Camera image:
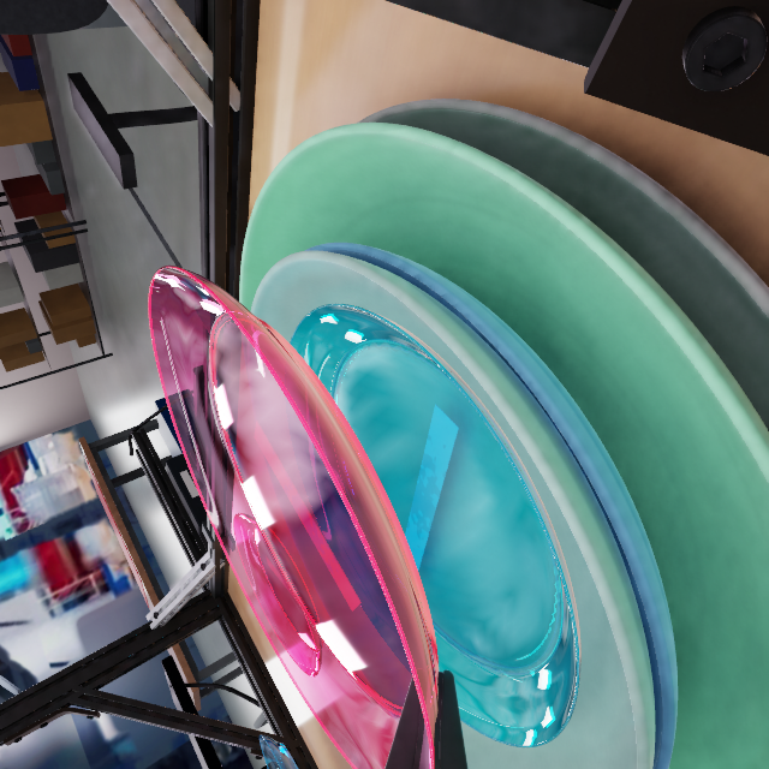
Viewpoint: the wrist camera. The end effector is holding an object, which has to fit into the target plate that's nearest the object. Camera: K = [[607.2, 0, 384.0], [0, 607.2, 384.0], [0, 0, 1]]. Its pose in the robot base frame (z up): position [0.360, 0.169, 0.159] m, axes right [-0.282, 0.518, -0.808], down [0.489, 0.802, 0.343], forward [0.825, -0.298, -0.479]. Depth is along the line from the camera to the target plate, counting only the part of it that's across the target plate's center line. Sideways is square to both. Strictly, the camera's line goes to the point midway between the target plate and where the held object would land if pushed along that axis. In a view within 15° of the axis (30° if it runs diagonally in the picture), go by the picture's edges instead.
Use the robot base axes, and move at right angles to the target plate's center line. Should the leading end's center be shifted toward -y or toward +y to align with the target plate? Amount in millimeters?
+y, 17.5 mm

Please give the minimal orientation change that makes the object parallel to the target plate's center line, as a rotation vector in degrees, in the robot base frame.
[0, -2, 0]

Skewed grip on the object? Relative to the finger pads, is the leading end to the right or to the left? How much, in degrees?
right, 47°

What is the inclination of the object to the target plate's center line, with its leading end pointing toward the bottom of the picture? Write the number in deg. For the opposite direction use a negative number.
0

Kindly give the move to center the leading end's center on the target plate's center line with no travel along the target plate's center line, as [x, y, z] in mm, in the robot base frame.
[20.5, 17.5, 0.0]

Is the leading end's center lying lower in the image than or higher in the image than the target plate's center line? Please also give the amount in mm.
higher, 20.3 mm

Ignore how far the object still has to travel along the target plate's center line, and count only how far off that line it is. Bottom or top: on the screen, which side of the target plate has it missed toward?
top

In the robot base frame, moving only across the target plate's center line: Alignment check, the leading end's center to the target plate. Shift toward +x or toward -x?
+x

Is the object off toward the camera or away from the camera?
toward the camera

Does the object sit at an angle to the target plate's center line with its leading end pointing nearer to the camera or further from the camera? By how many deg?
nearer, 1°

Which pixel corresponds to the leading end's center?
(304, 512)

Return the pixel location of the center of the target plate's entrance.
(381, 544)

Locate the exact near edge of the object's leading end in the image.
(372, 457)

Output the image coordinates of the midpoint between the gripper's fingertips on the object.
(436, 685)

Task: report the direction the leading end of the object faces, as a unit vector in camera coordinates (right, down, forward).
[0.81, -0.36, 0.46]

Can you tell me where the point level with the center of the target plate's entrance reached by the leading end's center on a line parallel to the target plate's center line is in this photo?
(371, 478)

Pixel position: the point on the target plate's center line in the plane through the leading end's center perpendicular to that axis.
(319, 580)

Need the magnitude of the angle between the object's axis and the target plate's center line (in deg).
2°
